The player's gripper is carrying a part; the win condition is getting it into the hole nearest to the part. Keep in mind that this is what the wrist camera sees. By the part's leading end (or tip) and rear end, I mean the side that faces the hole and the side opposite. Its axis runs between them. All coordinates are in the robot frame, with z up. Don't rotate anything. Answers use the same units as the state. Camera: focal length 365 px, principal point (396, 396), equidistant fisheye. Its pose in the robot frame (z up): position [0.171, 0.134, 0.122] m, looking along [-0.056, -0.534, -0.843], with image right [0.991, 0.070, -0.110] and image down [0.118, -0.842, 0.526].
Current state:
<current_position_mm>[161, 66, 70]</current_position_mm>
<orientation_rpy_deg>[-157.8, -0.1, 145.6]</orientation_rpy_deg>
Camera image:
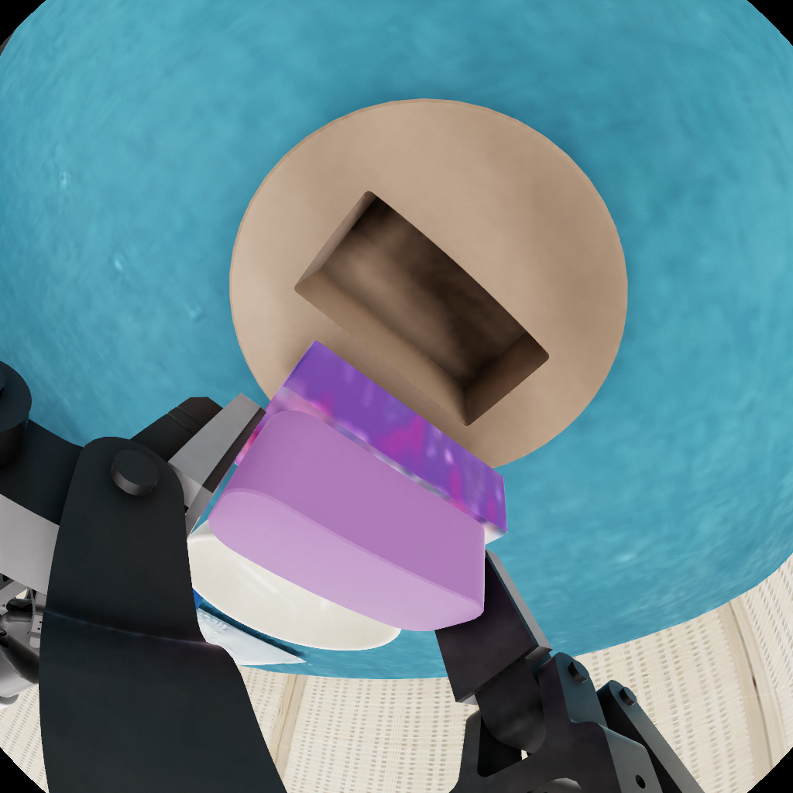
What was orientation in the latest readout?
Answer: [-157.8, -0.1, 145.6]

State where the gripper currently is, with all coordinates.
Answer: [161, 66, 70]
